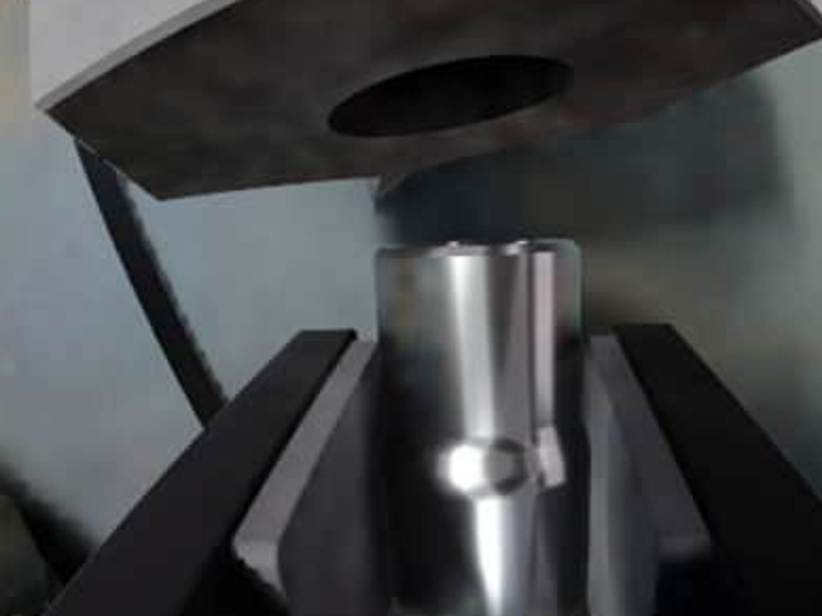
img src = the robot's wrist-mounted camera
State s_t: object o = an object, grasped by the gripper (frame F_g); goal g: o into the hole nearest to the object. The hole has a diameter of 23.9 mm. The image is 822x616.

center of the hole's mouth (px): (451, 101)
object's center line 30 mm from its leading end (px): (487, 526)
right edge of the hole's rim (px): (573, 80)
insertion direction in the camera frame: [-0.19, -0.96, -0.18]
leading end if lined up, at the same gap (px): (479, 241)
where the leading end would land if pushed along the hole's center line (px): (448, 104)
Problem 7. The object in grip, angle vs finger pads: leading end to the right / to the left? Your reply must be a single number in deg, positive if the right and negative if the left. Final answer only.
-0.7
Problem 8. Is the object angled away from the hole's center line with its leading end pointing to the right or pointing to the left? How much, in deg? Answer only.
right, 9.6°
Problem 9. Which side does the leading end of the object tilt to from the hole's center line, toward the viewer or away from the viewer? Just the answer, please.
toward
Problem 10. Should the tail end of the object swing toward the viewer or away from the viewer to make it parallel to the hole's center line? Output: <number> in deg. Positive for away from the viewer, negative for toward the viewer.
-4.1
